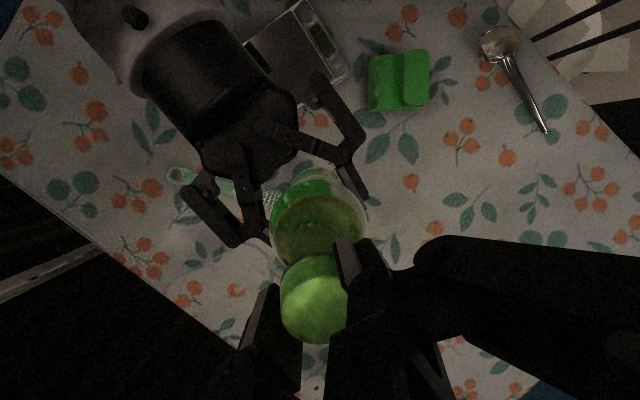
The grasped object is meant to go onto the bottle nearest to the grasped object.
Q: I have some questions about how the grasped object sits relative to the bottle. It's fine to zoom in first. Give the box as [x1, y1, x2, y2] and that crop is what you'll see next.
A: [270, 220, 410, 360]
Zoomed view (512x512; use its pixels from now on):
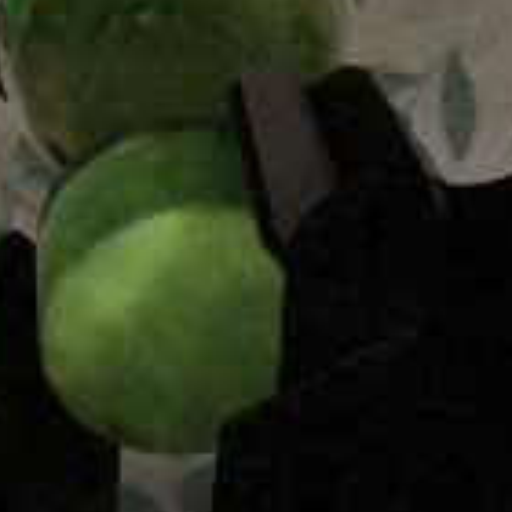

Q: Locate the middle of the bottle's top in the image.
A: x=175, y=152

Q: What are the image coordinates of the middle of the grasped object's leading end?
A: x=175, y=236

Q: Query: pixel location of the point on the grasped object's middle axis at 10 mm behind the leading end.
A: x=186, y=295

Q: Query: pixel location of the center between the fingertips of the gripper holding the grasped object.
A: x=175, y=250

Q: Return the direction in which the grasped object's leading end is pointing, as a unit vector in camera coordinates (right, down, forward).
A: [-0.12, -0.34, 0.93]

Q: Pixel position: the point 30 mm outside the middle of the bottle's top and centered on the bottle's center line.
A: x=173, y=263

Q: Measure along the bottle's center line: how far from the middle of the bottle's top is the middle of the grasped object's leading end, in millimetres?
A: 18 mm

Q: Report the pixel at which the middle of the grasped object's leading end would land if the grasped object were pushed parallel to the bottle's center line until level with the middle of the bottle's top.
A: x=176, y=171

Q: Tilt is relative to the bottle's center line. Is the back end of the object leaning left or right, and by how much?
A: Right, 7°

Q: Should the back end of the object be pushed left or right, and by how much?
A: Left, 7°

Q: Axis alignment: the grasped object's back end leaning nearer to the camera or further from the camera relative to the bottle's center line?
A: Further

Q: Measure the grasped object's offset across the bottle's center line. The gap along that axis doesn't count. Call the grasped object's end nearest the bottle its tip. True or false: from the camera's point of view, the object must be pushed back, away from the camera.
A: False
